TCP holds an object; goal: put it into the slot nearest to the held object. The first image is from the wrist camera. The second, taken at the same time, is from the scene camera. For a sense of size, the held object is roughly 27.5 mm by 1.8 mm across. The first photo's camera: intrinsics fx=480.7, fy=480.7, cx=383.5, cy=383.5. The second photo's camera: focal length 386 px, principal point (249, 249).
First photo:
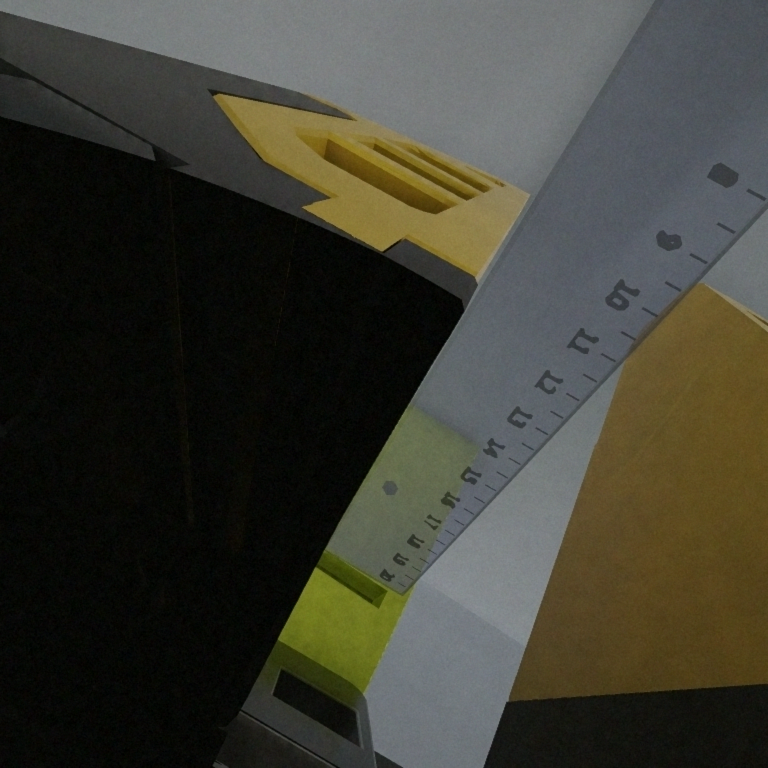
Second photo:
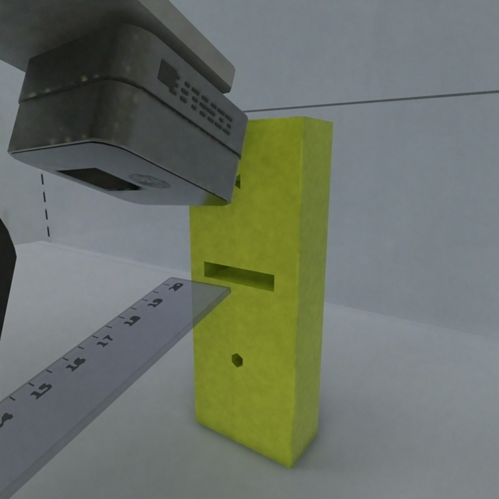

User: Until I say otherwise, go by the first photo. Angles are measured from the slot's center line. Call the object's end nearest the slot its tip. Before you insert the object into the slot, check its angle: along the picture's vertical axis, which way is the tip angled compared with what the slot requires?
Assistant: Down
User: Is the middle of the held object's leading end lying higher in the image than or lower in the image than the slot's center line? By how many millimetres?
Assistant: lower, 2 mm
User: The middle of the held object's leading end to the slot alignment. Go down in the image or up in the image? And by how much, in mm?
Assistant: up, 2 mm
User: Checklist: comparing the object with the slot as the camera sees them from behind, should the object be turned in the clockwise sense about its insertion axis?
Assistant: Yes
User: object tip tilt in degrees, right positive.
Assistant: -7
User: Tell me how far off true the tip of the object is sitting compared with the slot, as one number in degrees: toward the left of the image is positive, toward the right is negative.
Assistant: 7°
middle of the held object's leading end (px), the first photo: (363, 570)
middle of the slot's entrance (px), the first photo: (341, 572)
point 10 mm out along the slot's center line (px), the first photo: (347, 565)
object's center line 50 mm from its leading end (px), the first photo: (437, 472)
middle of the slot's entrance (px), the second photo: (236, 275)
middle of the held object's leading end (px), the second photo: (199, 283)
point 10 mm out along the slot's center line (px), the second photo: (220, 282)
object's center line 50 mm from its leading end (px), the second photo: (74, 385)
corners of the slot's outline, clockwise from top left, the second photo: (203, 261), (274, 274), (274, 292), (204, 276)
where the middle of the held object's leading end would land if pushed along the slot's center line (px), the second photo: (227, 273)
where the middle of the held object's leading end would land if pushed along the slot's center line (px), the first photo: (352, 580)
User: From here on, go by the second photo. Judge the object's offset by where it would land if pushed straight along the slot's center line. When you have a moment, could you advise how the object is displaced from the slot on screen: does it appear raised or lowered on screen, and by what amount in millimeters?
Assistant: Raised, 2 mm
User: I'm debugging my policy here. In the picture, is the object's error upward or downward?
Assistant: Upward
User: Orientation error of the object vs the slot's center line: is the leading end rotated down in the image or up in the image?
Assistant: up
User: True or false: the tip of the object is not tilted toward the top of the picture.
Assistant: False
